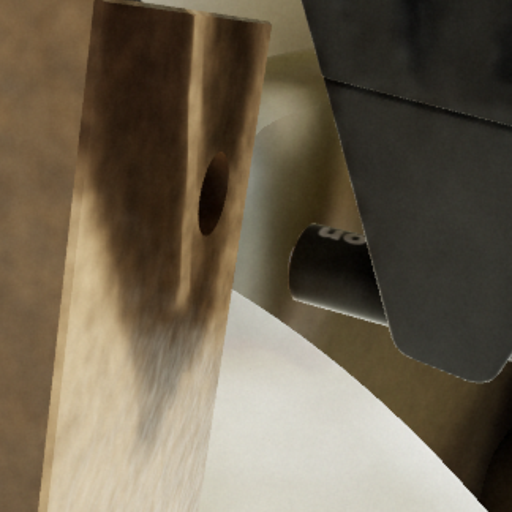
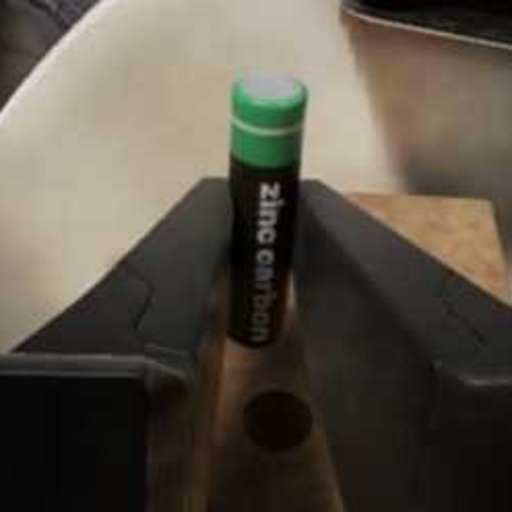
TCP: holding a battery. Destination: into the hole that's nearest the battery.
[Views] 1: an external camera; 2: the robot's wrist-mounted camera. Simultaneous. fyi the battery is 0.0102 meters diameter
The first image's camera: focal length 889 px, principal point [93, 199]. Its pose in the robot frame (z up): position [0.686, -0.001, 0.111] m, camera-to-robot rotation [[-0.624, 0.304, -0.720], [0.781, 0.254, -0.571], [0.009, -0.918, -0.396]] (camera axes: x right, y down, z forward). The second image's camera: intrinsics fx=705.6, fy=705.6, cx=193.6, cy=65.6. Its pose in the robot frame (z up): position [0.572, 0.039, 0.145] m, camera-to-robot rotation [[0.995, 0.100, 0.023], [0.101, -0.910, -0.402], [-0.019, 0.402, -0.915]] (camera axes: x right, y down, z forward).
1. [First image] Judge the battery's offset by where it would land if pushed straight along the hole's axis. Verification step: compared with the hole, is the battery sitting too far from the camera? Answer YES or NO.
YES

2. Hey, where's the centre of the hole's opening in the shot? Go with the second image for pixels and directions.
[276, 419]

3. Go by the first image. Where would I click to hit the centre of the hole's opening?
[213, 194]

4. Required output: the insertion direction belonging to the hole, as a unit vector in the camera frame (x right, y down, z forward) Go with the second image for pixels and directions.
[0.09, 0.91, 0.40]

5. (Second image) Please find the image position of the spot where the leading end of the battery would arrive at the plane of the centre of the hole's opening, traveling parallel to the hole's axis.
[257, 379]

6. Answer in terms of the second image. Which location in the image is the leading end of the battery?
[253, 331]

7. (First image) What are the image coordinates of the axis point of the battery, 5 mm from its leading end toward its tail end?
[330, 268]

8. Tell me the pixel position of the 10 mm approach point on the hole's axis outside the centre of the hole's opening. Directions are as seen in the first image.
[289, 209]

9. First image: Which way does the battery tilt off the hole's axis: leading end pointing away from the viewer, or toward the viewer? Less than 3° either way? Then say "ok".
Away

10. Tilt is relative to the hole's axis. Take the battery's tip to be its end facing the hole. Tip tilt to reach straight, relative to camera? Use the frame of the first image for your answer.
6.3° toward the camera.

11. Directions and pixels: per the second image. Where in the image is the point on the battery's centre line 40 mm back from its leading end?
[268, 113]

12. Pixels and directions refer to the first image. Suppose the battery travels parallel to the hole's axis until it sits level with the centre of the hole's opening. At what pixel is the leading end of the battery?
[216, 241]

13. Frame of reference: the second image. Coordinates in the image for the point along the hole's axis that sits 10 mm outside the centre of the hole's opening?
[273, 372]

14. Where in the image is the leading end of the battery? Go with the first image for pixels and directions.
[293, 258]
